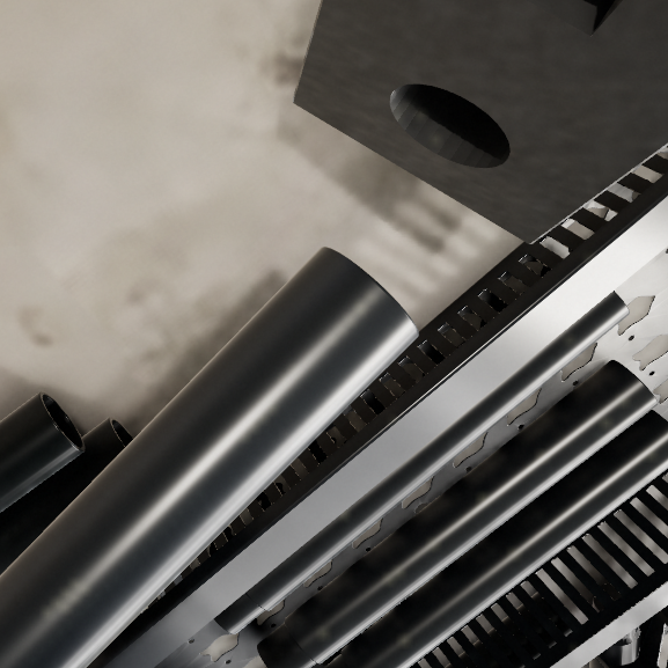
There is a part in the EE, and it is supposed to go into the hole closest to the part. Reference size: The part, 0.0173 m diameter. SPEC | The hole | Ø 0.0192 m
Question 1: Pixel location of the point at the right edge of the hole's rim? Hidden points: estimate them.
(506,160)
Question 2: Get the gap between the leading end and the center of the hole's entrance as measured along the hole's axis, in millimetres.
30.3 mm
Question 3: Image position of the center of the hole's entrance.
(448,127)
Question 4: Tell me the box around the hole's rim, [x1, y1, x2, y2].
[390, 84, 510, 167]
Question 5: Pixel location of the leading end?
(369,291)
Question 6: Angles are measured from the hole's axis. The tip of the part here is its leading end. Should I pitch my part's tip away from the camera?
Yes.
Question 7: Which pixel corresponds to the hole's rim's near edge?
(466,99)
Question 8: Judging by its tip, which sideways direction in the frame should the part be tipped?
Left
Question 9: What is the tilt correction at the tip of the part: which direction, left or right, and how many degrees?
Left, 11°
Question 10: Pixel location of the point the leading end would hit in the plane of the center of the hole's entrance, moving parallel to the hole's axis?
(493,106)
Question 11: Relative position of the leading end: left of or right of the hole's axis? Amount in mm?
right, 3.6 mm
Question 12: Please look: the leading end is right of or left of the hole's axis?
right
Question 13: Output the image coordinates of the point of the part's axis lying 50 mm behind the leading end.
(109,553)
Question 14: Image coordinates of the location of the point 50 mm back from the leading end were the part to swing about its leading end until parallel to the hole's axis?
(159,603)
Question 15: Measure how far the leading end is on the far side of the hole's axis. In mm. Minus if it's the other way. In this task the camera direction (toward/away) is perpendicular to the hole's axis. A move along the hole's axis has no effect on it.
-11.5
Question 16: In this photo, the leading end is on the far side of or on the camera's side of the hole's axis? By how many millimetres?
camera's side, 11.5 mm
